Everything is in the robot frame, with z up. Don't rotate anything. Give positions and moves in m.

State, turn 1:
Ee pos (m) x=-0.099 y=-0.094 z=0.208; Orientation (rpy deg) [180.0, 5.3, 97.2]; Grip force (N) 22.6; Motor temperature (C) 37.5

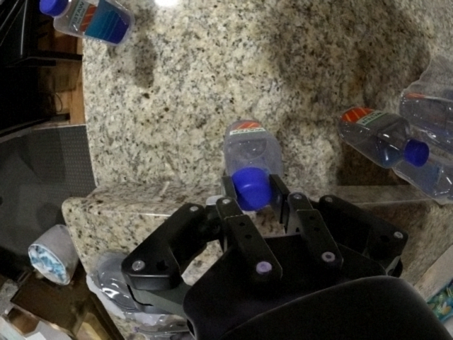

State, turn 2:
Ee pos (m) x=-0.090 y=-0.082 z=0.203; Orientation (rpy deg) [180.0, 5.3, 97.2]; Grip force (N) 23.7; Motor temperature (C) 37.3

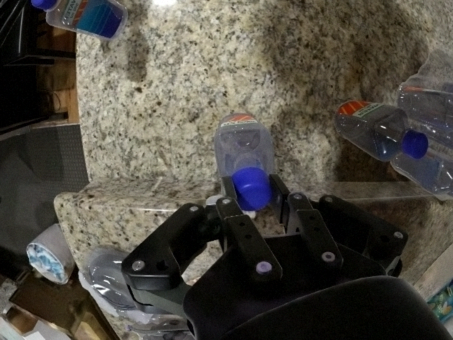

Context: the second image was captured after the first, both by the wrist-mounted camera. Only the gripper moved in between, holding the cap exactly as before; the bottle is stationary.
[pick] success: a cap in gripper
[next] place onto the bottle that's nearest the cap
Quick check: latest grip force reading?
23.7 N
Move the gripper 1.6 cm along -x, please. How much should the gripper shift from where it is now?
x=-0.016 y=0.000 z=0.000
